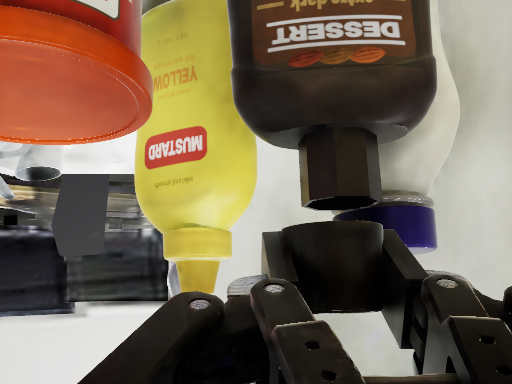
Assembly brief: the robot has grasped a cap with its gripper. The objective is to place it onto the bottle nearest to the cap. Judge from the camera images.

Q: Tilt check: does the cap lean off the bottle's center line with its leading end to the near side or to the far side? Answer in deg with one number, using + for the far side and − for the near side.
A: -1
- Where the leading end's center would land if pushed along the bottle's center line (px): (329, 201)
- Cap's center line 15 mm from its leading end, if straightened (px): (334, 275)
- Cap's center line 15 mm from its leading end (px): (334, 275)
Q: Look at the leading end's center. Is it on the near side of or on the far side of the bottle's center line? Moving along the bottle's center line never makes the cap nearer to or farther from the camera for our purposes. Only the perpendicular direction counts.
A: Near side
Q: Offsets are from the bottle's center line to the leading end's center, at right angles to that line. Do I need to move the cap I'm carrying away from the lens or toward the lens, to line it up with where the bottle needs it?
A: I need to move it away from the lens.
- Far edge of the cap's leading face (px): (332, 234)
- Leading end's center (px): (331, 227)
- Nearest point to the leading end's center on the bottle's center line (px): (343, 229)
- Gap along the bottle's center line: 0.0086 m
